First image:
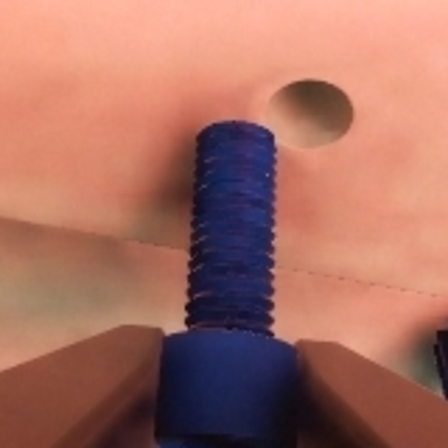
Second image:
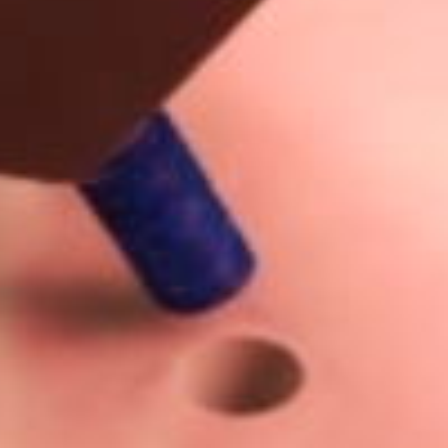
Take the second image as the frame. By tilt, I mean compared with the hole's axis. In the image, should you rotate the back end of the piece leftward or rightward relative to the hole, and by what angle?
Rightward, 24°
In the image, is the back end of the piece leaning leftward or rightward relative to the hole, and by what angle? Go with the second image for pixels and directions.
Leftward, 24°
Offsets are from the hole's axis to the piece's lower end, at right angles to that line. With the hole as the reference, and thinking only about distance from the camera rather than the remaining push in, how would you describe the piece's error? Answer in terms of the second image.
Further from the camera than the target
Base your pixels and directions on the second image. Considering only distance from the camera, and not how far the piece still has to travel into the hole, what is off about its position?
It is too far from the camera
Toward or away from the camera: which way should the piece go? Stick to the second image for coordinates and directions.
Toward the camera
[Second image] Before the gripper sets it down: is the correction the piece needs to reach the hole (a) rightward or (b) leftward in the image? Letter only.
a
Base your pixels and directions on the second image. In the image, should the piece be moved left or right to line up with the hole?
Right
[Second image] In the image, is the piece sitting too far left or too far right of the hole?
Left
